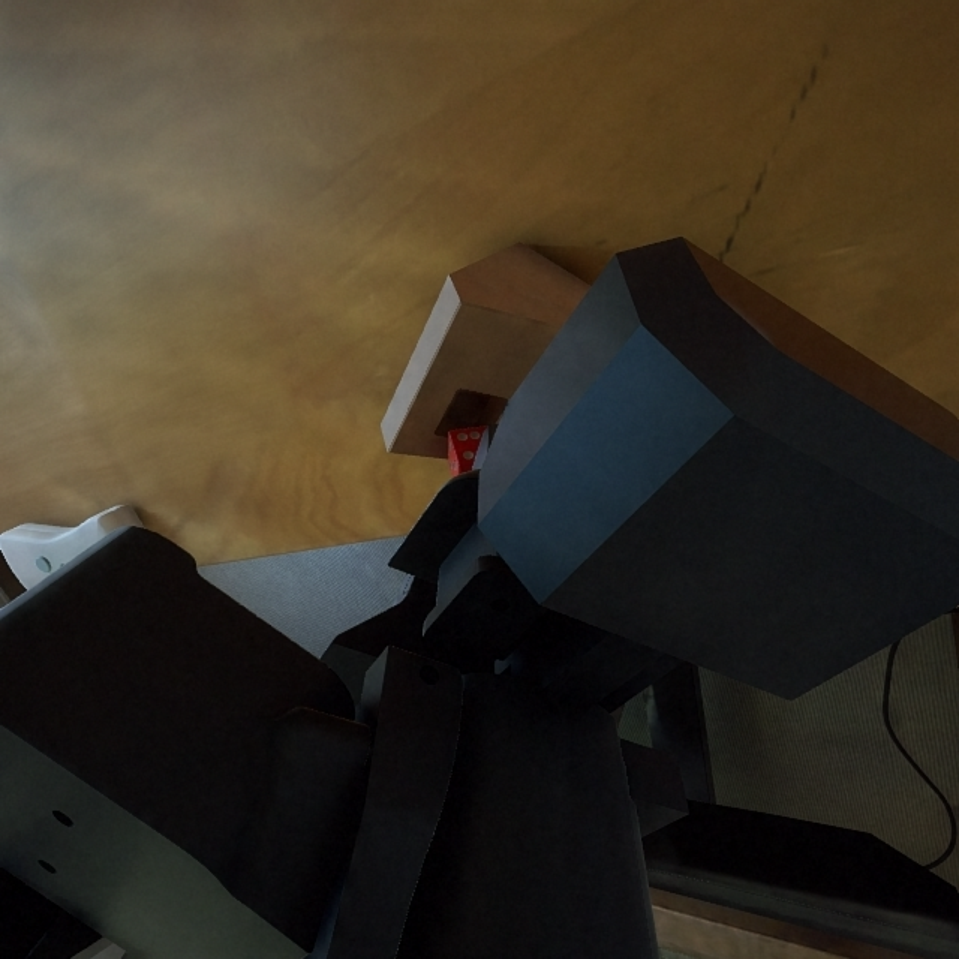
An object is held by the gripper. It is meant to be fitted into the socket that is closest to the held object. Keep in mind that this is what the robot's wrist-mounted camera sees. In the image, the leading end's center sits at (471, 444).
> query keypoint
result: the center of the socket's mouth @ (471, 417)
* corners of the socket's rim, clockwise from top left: (457, 388), (511, 397), (483, 443), (432, 436)
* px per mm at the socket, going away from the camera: 2.3
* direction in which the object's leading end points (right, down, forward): [-0.24, -0.74, 0.63]
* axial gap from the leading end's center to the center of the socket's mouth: 2.0 mm
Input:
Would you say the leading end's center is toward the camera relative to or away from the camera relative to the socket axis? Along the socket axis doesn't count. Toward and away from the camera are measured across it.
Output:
away
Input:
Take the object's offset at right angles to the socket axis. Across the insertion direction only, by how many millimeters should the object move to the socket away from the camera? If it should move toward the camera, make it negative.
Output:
-9.3 mm
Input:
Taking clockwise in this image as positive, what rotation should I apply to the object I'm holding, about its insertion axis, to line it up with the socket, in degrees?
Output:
+24°
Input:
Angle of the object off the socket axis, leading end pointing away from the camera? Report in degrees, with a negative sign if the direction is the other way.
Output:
2
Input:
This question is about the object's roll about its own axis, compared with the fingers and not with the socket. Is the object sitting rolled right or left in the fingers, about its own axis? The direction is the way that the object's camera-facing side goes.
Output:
left
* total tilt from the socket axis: 2°
